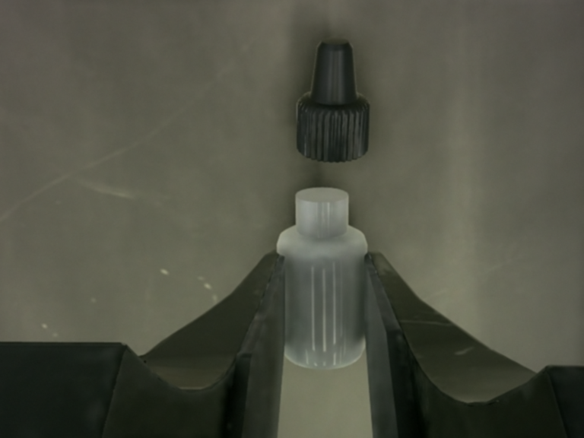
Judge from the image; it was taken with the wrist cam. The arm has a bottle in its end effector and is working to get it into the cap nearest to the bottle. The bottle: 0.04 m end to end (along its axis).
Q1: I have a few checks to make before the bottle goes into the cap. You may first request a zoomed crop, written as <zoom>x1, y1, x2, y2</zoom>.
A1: <zoom>170, 50, 480, 360</zoom>
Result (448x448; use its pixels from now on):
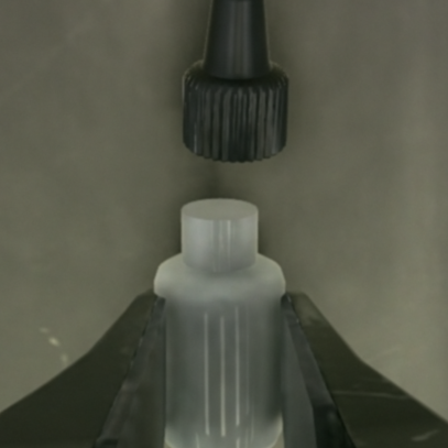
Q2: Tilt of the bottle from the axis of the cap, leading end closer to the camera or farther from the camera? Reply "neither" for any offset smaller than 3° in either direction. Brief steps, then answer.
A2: Leading end at (219,209)
30 mm back along its center line: (219,382)
If it were straight, that would be at (215,362)
The difference has a component of 22.9 px closer to the camera
At about 3.74 px/mm, that's 22.9 / 3.74 = 6.1 mm
Its tail end leans asin(6.1 / 30) = 12° that way, so its leading end points farther from the camera
Answer: Farther
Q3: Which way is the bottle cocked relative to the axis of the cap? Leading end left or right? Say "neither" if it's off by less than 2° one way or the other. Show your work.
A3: Leading end at (219,209)
30 mm back along its center line: (219,382)
If it were straight, that would be at (215,362)
The difference has a component of 4.3 px right
At about 5.92 px/mm, that's 4.3 / 5.92 = 0.7 mm
Its tail end leans asin(0.7 / 30) = 1° that way, so its leading end points left
Answer: neither
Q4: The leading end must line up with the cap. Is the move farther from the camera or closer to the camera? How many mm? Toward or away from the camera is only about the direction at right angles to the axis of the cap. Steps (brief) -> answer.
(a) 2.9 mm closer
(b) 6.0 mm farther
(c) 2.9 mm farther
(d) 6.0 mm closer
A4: Leading end at (219,209), cap at (234,143)
Gap along the axis ≈ 10.0 mm
Pushed straight in, it lands at (220,150)
Its miss has a component of 8.1 px closer to the camera
Scale that way ≈ 2.77 px/mm
Offset = 8.1 / 2.77 = 2.9 mm
Answer: c
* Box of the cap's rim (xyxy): [192, 126, 276, 160]
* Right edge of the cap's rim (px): (276,143)
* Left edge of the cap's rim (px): (191,142)
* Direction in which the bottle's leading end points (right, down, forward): [-0.01, -0.95, -0.32]
